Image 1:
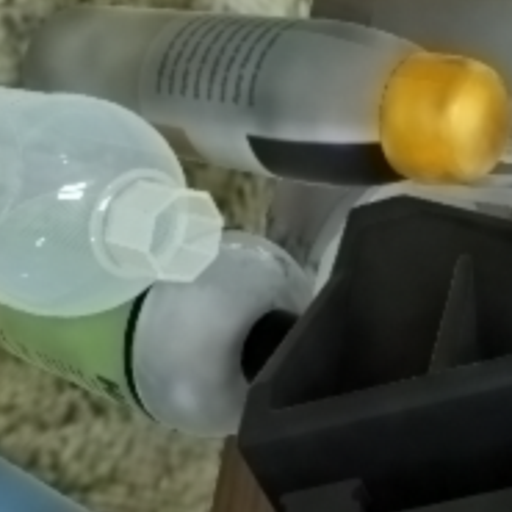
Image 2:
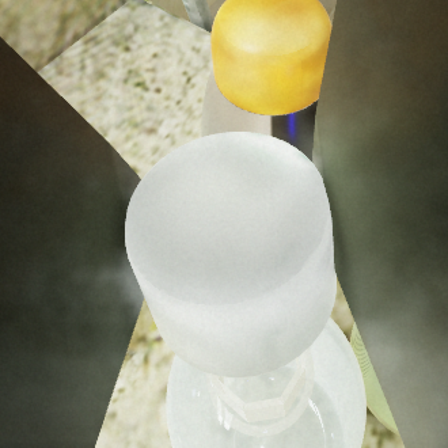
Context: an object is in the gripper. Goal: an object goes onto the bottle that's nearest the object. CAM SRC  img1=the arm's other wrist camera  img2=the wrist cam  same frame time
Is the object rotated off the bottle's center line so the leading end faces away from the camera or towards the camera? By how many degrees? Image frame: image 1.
5 degrees towards
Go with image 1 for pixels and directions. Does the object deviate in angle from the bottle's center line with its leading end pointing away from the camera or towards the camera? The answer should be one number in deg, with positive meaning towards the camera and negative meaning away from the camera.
5
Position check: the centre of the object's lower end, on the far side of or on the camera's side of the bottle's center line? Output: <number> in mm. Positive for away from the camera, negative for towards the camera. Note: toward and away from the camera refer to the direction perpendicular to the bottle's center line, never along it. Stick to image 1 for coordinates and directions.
-1.1
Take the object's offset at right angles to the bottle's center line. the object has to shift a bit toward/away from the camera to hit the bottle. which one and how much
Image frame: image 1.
away, 1.1 mm
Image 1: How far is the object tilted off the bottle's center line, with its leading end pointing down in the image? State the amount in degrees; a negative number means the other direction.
10
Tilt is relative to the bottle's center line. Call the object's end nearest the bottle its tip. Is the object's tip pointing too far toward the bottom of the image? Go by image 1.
Yes
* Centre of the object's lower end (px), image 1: (356, 295)
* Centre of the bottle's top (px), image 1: (185, 235)
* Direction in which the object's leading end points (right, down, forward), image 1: [-0.87, 0.03, 0.48]
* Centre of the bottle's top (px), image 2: (256, 353)
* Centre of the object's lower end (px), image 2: (243, 278)
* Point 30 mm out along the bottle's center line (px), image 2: (247, 314)
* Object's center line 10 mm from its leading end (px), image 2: (234, 241)
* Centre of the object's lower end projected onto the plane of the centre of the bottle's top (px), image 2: (261, 366)
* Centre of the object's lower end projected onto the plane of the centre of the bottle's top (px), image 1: (178, 245)
